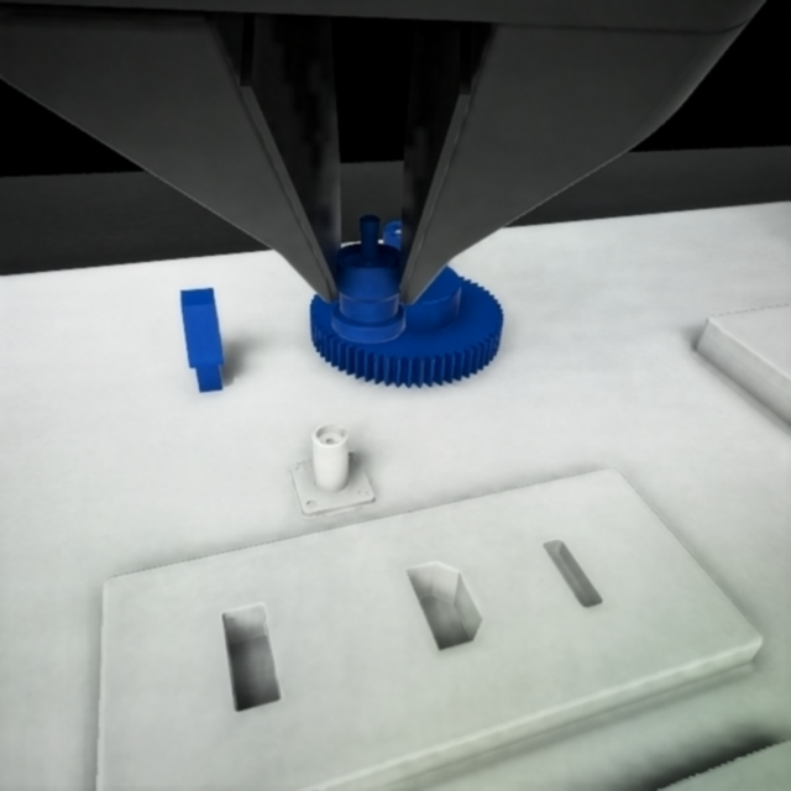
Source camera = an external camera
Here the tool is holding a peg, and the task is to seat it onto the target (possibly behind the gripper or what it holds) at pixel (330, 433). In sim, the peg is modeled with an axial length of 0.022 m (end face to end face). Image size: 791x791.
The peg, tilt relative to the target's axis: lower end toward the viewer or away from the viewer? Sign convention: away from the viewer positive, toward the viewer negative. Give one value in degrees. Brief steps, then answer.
Lower end at (368, 326)
20 mm back along its center line: (369, 226)
If it were straight, that would be at (370, 228)
The difference has a component of 1.5 px away from the viewer
At about 2.21 px/mm, that's 1.5 / 2.21 = 0.7 mm
Its top leans asin(0.7 / 20) = 2° that way, so its lower end points toward the viewer
Final answer: -2
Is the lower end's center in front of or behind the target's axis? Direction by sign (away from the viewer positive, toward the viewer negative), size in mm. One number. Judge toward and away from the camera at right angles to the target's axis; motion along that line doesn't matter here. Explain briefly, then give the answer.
Lower end at (368, 326), target at (330, 433)
Gap along the axis ≈ 32.2 mm
Pushed straight on, it lands at (366, 449)
Its miss has a component of 16.3 px toward the viewer
Scale that way ≈ 2.87 px/mm
Offset = 16.3 / 2.87 = 5.7 mm
Final answer: -5.7
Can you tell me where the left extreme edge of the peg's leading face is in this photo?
(331, 326)
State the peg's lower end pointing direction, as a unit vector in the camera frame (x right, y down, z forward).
[-0.03, 0.82, 0.57]
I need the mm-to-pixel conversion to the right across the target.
4.4
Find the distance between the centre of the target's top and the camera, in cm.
15.1 cm
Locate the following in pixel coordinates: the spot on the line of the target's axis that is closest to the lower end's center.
(326, 311)
